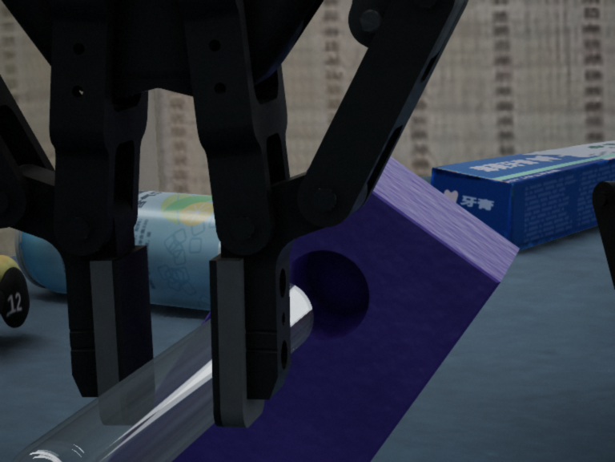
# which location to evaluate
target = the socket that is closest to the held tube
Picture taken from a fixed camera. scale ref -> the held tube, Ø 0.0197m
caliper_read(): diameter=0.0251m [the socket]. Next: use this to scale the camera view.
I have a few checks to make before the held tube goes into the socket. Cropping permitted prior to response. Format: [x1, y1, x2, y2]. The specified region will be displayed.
[200, 190, 450, 440]
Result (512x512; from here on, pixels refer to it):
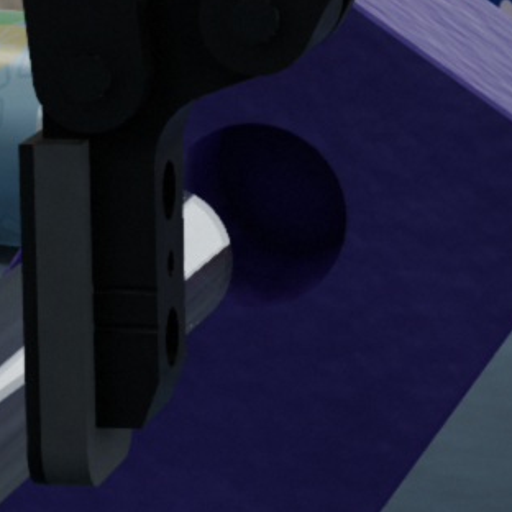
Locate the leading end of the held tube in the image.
(159, 257)
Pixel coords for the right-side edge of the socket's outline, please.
(346, 219)
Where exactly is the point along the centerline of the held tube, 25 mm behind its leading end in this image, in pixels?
(116, 291)
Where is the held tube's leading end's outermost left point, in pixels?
(86, 254)
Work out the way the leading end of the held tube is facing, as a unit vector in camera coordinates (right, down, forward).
[0.20, -0.13, 0.97]
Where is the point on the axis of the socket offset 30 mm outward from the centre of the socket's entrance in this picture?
(209, 260)
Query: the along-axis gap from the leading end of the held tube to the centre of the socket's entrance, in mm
13 mm
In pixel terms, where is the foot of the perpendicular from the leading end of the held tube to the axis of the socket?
(234, 235)
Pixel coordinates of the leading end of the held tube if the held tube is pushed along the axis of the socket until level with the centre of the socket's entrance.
(180, 238)
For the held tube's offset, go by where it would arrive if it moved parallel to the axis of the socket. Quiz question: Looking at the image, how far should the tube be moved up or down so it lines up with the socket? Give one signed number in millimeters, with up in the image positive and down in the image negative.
+3 mm
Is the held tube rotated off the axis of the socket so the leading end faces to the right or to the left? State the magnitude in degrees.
right, 0.3 deg
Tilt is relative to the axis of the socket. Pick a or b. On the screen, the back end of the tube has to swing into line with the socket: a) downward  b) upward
a
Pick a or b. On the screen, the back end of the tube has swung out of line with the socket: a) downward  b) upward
b
